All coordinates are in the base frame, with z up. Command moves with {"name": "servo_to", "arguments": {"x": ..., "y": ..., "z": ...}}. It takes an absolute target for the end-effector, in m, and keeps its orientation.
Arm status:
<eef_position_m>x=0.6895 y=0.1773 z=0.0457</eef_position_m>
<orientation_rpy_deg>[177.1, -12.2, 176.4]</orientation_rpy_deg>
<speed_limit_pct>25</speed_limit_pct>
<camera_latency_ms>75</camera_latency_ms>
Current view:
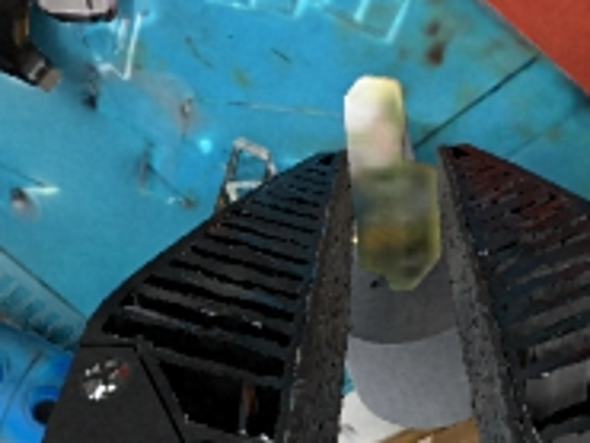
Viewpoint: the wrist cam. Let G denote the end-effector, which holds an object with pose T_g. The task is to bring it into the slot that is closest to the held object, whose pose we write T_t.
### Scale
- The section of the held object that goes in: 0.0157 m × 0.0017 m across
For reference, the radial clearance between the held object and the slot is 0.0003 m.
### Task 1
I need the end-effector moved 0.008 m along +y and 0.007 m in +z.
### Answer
{"name": "servo_to", "arguments": {"x": 0.6895, "y": 0.1853, "z": 0.0527}}
